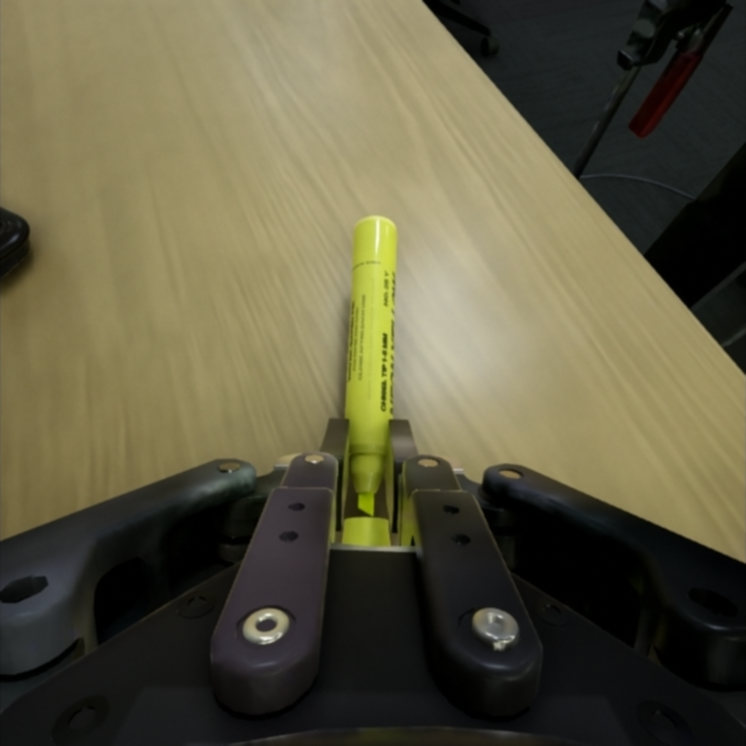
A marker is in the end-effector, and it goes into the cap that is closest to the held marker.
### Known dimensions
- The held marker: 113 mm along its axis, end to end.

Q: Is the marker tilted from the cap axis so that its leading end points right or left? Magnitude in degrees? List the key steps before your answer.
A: Leading end at [368, 516]
50 mm back along its center line: [373, 372]
If it were straight, that would be at [370, 378]
The difference has a component of 2.8 px right
At about 2.7 px/mm, that's 2.8 / 2.7 = 1.0 mm
Its rear end leans asin(1.0 / 50) = 1° that way, so its leading end points left
Answer: Left, 1°
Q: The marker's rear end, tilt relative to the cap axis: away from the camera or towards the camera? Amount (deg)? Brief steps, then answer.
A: Leading end at [368, 516]
50 mm back along its center line: [373, 372]
If it were straight, that would be at [370, 378]
The difference has a component of 7.5 px towards the camera
At about 1.2 px/mm, that's 7.5 / 1.2 = 6.2 mm
Its rear end leans asin(6.2 / 50) = 7° that way, so its leading end points away from the camera
Answer: Towards, 7°
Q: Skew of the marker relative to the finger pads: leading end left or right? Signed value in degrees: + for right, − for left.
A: 0
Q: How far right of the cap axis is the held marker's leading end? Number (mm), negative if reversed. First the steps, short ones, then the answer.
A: Leading end at [368, 516], cap at [366, 520]
Gap along the axis ≈ 0.8 mm
Pushed straight in, it lands at [368, 518]
Its miss has a component of 2.0 px right
Scale that way ≈ 3.03 px/mm
Offset = 2.0 / 3.03 = 0.7 mm
Answer: 0.7
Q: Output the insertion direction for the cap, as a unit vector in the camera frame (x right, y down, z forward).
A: [-0.01, 0.89, -0.45]
